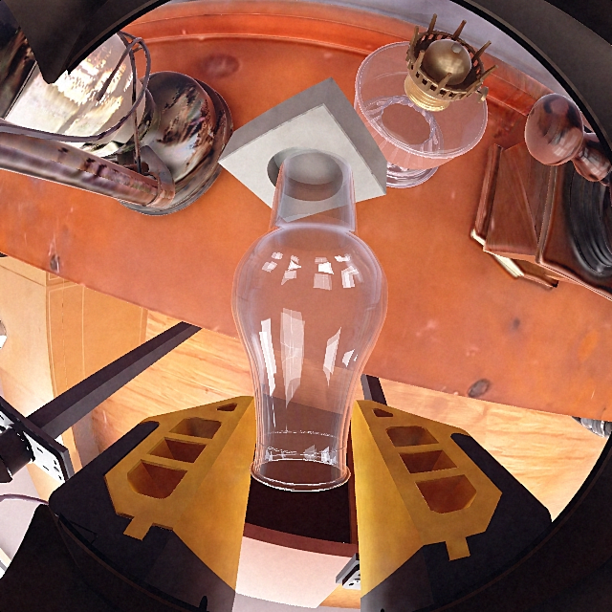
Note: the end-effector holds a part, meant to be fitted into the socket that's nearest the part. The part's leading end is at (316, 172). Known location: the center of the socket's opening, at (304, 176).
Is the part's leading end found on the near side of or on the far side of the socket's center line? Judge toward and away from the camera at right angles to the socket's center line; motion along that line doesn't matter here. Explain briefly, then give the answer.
Leading end at (316, 172), socket at (304, 176)
Gap along the axis ≈ 8.5 mm
Pushed straight in, it lands at (319, 158)
Its miss has a component of 20.5 px to the near side
Scale that way ≈ 1.69 px/mm
Offset = 20.5 / 1.69 = 12.1 mm
=> Near side

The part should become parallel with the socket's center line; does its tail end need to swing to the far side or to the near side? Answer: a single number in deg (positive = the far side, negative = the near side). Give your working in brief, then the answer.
If it were straight, the part would be seen about 44° from end-on
It's seen about 52° from end-on
Its tail end leans 52 - 44 = 8° to the far side, so its leading end points to the near side
=> -8

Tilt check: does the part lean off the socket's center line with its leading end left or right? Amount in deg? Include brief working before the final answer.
Leading end at (316, 172)
50 mm back along its center line: (310, 299)
If it were straight, that would be at (289, 290)
The difference has a component of 23.6 px right
At about 3.23 px/mm, that's 23.6 / 3.23 = 7.3 mm
Its tail end leans asin(7.3 / 50) = 8° that way, so its leading end points left
=> Left, 8°

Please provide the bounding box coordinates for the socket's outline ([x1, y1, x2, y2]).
[267, 146, 342, 201]

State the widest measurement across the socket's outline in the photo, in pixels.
77 px

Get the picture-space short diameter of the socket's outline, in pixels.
53 px

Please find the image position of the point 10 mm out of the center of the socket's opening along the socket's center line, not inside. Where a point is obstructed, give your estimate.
(300, 192)

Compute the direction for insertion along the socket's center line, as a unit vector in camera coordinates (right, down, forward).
[0.18, -0.92, 0.35]

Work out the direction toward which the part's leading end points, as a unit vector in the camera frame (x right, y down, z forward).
[0.05, -0.98, 0.21]
